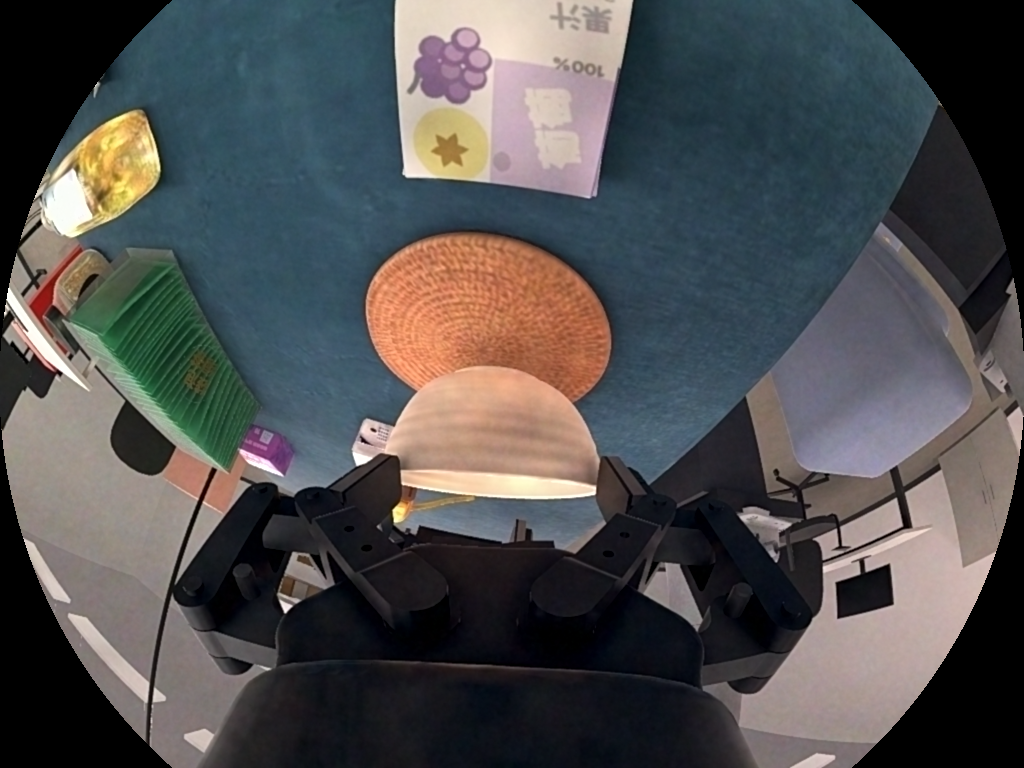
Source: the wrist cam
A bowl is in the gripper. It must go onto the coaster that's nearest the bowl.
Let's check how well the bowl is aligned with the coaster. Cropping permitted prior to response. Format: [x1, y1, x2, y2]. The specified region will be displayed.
[170, 80, 710, 620]
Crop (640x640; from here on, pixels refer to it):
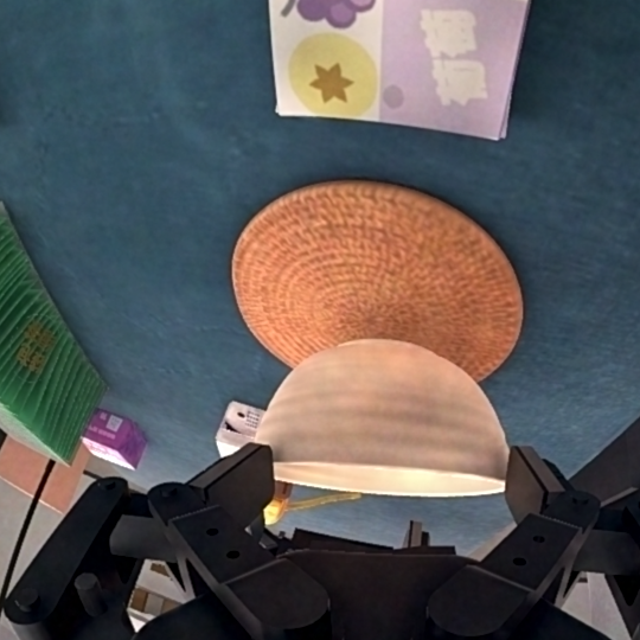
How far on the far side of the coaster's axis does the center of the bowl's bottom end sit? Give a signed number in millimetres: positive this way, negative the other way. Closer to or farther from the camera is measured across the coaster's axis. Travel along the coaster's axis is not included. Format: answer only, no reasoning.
-3.8
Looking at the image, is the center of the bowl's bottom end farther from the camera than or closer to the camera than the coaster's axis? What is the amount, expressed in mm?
3.8 mm closer
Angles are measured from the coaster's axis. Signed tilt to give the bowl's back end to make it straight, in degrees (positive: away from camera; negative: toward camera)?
-13°
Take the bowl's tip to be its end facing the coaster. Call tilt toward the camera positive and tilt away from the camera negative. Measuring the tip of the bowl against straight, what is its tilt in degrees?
+13°
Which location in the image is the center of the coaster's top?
[369, 320]
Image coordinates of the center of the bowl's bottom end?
[385, 362]
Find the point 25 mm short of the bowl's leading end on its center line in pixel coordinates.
[380, 413]
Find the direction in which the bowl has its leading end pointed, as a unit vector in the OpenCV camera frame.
[0.07, -0.92, 0.39]
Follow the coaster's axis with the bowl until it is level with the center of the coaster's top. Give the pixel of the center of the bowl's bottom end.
[394, 321]
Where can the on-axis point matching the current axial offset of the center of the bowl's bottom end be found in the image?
[358, 360]
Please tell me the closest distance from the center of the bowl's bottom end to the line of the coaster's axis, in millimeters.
13.2
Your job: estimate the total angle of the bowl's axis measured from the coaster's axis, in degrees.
14
